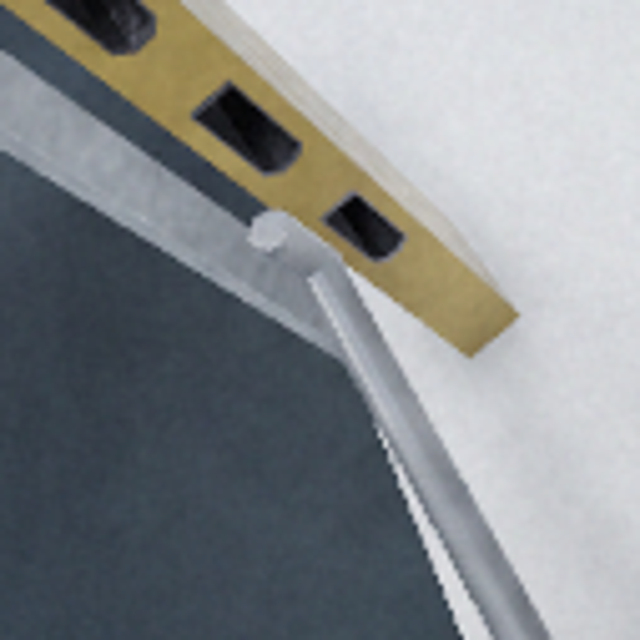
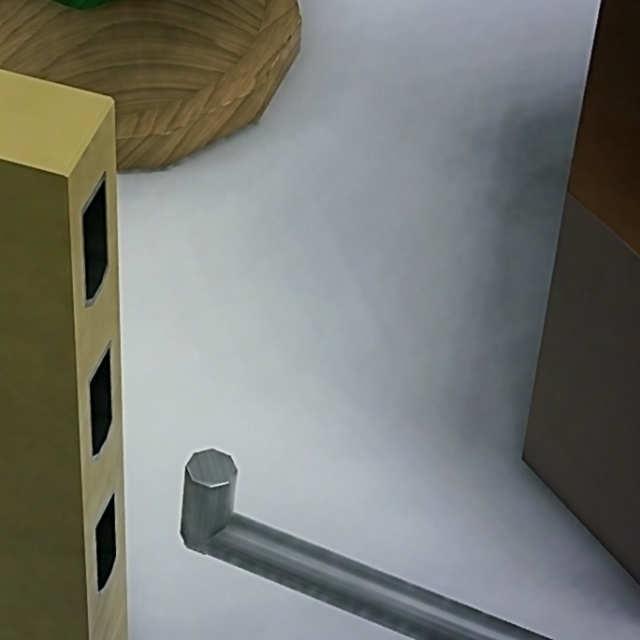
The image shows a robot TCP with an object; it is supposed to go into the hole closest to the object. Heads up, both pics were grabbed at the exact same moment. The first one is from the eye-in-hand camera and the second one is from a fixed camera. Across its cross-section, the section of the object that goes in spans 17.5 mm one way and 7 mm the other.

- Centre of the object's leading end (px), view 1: (292, 238)
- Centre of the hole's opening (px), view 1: (251, 133)
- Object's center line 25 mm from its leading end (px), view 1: (353, 350)
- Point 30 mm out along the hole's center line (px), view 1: (328, 250)
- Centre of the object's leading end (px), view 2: (186, 496)
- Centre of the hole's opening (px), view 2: (101, 405)
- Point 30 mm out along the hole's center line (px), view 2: (293, 462)
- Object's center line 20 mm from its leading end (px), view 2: (312, 546)
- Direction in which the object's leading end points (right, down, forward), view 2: [-0.89, -0.33, 0.31]
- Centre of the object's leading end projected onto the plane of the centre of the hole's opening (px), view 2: (87, 466)
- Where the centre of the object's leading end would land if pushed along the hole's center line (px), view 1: (255, 179)

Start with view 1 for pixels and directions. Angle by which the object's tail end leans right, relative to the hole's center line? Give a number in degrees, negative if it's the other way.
-3

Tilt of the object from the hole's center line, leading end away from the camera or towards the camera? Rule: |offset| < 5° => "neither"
neither

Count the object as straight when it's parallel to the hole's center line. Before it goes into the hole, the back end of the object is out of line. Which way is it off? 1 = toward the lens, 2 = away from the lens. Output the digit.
2

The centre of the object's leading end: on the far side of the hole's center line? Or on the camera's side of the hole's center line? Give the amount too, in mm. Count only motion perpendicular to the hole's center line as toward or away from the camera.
9 mm to the far side

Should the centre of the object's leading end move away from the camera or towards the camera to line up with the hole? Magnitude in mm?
9 mm towards

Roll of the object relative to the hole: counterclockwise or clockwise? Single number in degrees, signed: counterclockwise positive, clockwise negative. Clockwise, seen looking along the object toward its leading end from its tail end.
-1

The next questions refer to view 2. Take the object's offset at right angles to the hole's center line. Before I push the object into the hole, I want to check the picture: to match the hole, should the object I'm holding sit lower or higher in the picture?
higher

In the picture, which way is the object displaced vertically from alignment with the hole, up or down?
Down
